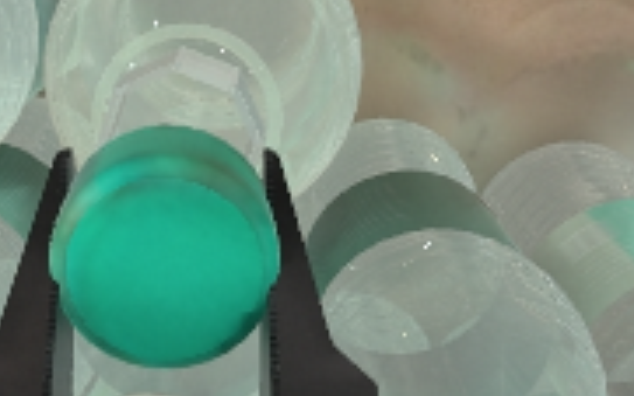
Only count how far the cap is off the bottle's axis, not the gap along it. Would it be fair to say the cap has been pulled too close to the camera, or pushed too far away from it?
pushed

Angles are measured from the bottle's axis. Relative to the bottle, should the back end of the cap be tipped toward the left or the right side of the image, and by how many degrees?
Toward the left side, 3 degrees

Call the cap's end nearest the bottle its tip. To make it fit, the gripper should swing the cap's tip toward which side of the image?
Right

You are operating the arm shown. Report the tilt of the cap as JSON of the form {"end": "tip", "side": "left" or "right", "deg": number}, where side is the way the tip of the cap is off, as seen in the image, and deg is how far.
{"end": "tip", "side": "left", "deg": 3}
